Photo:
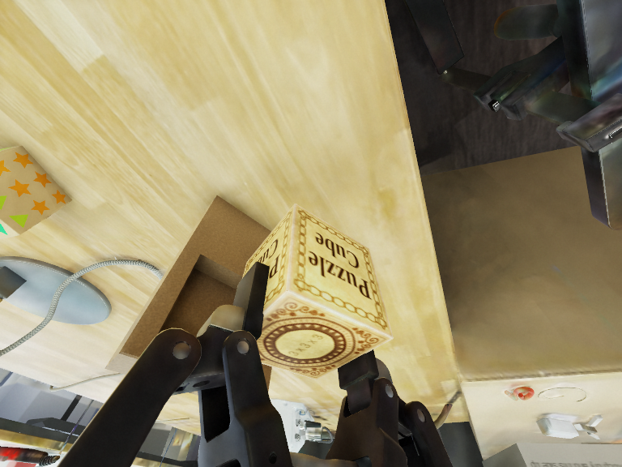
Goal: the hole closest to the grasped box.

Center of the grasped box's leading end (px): (278, 316)
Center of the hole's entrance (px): (223, 306)
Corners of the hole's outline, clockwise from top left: (200, 253), (265, 289), (248, 367), (158, 333)
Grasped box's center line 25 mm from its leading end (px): (302, 296)
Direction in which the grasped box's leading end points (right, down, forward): [-0.59, 0.62, 0.51]
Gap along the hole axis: 40 mm
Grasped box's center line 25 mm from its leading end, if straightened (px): (305, 299)
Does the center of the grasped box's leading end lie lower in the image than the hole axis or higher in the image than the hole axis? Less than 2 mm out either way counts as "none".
Lower
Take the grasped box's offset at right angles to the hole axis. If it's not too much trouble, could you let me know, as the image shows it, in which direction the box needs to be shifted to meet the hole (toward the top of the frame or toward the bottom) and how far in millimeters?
Toward the top of the frame, 26 mm
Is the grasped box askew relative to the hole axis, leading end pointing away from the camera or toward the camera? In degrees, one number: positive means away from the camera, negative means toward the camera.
2
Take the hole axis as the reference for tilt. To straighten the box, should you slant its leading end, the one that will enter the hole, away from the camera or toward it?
toward
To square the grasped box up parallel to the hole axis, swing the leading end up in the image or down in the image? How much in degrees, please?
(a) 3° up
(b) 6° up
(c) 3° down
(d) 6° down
b
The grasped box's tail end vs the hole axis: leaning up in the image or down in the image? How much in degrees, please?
Up, 6°
